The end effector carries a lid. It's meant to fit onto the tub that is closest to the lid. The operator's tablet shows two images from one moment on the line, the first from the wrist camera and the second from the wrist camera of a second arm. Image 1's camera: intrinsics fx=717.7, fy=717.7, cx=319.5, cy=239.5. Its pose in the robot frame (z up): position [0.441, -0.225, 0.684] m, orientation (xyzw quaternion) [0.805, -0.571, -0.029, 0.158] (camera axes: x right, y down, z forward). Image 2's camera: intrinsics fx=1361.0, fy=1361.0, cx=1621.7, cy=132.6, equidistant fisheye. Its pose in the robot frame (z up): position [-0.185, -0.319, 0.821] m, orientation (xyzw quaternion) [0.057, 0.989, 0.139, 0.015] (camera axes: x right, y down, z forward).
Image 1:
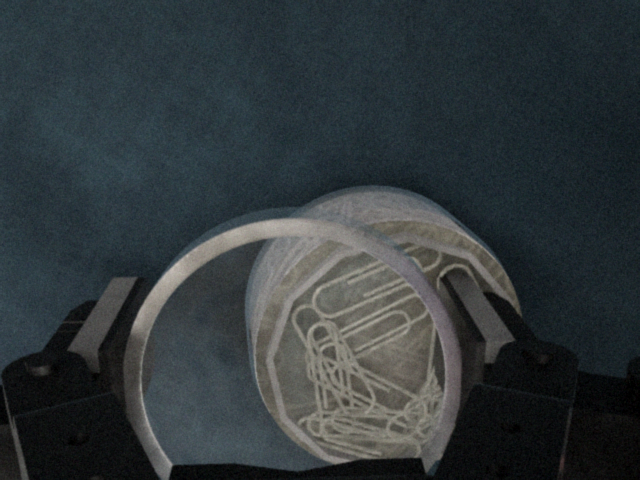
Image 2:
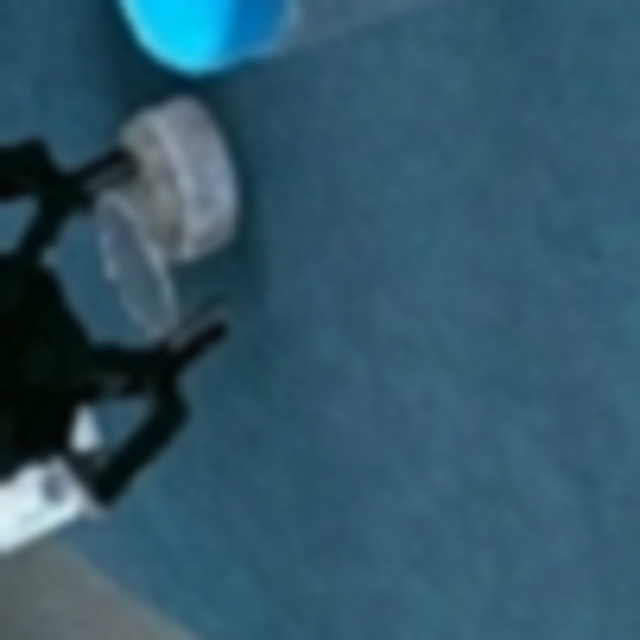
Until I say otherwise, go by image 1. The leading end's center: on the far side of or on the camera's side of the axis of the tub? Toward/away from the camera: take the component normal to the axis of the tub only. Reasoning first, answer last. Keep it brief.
Image 1: leading end at (294, 360), tub at (396, 360)
Image 2: leading end at (154, 255), tub at (146, 194)
Let g be the gap along the axis, d the offset away from image 1's camera, and s the offset to the right in image 1
s ≈ -19.4 mm
In image 1 it looks -9.2 mm out along the axis: 0.5 g + 0.86 d + 0.11 s = -9.2
In image 2 it looks 4.7 mm out along the axis: 0.9 g - 0.34 d + 0.25 s = 4.7
Solving: g = 6.2 mm, d = -11.8 mm
=> camera's side

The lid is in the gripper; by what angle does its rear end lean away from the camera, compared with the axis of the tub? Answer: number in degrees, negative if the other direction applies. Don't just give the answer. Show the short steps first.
If it were straight, the lid would be seen about 27° from end-on
It's seen about 22° from end-on
Its rear end leans 27 - 22 = 5° towards the camera, so its leading end points away from the camera
=> -5

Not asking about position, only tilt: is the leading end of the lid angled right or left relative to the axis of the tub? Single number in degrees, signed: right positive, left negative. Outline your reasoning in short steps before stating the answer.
Leading end at (294, 360)
10 mm back along its center line: (294, 381)
If it were straight, that would be at (299, 384)
The difference has a component of 3.3 px left
At about 5.49 px/mm, that's 3.3 / 5.49 = 0.6 mm
Its rear end leans asin(0.6 / 10) = 3° that way, so its leading end points right
=> +3
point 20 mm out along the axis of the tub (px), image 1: (422, 409)
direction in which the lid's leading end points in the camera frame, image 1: [-0.05, -0.22, 0.97]
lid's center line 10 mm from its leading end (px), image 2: (137, 266)
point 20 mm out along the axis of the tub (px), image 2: (109, 211)
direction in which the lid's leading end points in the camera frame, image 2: [0.03, -0.38, 0.92]
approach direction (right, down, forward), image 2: [0.01, -0.28, 0.96]
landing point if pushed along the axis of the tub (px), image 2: (165, 249)
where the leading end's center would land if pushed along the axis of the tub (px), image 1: (291, 346)

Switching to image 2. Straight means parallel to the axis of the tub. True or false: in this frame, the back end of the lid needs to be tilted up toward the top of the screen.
True

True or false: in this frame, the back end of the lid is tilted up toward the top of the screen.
False

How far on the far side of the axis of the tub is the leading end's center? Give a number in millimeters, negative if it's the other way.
-1.5

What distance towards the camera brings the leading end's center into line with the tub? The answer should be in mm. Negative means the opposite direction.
-1.5
